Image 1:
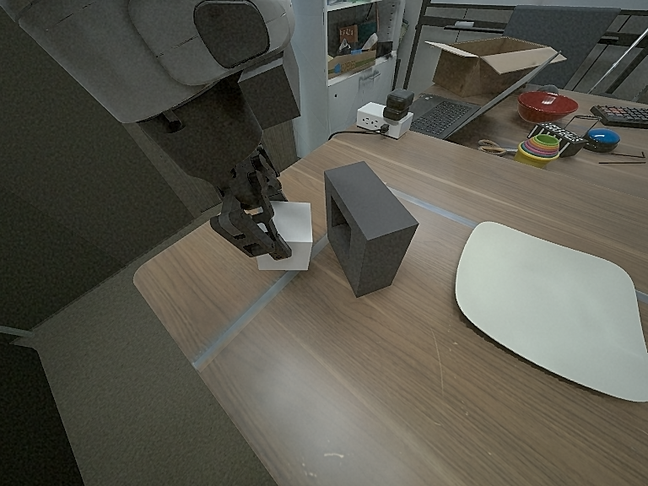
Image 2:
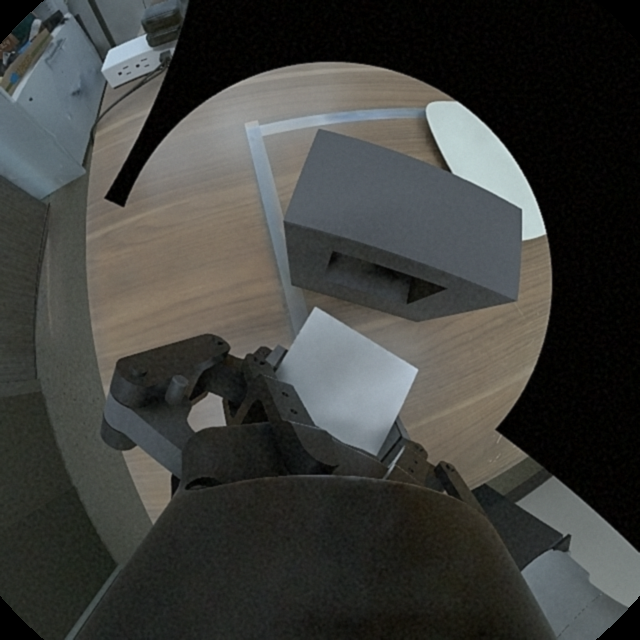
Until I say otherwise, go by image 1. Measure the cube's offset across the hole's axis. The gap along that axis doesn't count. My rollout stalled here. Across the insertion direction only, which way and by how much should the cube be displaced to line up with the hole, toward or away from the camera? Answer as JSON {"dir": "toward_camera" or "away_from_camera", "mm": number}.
{"dir": "toward_camera", "mm": 6.7}

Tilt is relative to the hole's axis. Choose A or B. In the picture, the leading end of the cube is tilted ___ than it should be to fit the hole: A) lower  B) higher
A

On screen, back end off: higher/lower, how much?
Higher, 18.8°
